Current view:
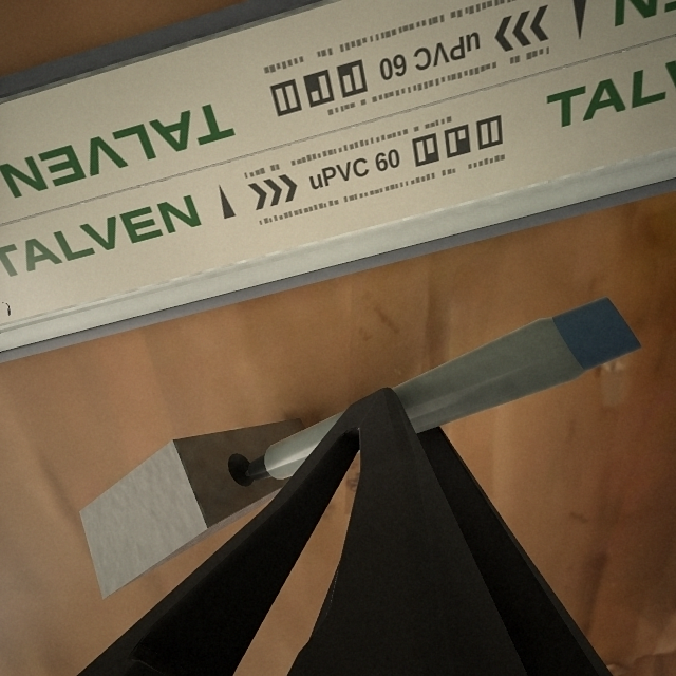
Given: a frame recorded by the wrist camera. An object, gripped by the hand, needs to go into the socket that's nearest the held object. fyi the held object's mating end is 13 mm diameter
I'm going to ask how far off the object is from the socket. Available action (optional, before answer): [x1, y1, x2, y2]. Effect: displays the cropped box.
[230, 380, 390, 540]
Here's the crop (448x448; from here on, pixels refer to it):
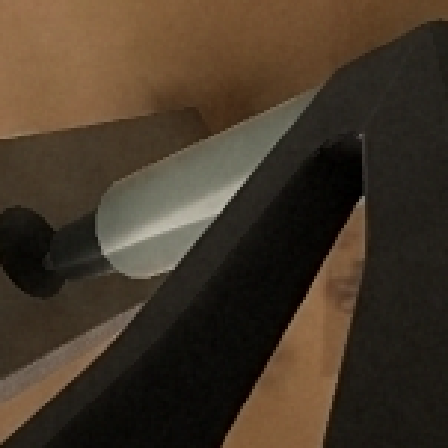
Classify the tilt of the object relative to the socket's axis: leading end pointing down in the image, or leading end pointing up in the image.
up
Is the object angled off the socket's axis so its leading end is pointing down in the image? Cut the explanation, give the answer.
no
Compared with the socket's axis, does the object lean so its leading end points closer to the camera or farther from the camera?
farther
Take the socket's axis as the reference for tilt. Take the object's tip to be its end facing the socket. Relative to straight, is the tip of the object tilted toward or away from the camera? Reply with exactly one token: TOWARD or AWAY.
AWAY
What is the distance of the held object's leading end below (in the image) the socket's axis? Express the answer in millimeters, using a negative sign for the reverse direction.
3
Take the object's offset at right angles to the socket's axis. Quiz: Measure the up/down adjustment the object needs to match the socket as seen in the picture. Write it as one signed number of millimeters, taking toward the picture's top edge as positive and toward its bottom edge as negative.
+3 mm
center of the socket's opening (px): [31, 250]
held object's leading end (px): [46, 263]
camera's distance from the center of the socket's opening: 15.3 cm
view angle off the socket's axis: 54 degrees
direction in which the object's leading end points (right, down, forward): [-0.68, 0.45, 0.58]
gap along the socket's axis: 1 mm
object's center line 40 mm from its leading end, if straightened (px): [253, 118]
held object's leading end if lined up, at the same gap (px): [38, 245]
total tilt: 25 degrees
